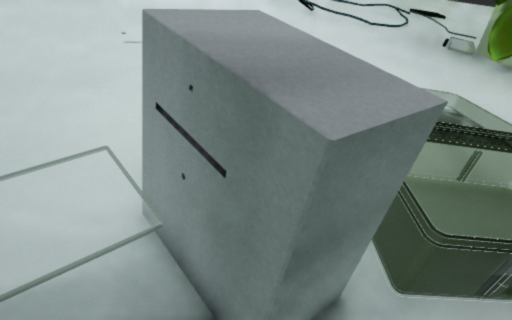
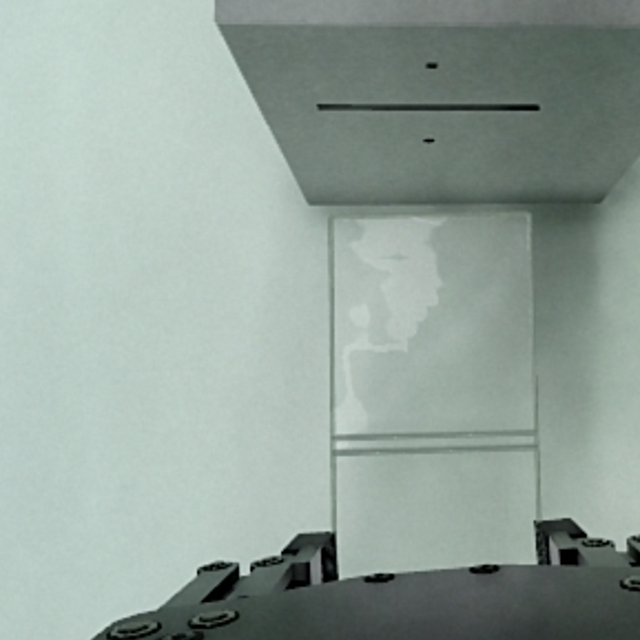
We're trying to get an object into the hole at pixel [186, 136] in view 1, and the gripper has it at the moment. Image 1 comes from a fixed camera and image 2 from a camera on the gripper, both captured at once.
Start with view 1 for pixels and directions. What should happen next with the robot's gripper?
Tilt the object's tail end 4° up in the image and 3° toward the camera, pivoting on its leading end. Shift the object 10.7 mm up in the image and 9.0 mm toward the camera. Then push it straight in.
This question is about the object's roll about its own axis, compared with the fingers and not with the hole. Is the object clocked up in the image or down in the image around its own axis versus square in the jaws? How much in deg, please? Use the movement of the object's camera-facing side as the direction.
Down, 1°
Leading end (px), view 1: (133, 181)
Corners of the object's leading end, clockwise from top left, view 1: (107, 144), (165, 223), (166, 226), (107, 147)
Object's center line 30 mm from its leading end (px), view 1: (39, 215)
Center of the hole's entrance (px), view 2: (430, 107)
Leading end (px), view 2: (430, 213)
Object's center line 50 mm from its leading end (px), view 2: (435, 423)
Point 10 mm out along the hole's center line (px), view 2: (431, 149)
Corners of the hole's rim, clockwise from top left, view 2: (316, 104), (542, 104), (539, 110), (318, 110)
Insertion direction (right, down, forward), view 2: [-0.03, -0.99, 0.15]
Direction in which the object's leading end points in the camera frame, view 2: [-0.02, -1.00, 0.07]
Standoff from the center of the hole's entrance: 20.5 mm
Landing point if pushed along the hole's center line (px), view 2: (429, 132)
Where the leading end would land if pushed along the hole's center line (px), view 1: (184, 166)
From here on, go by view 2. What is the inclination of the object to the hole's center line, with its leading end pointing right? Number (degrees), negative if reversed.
0
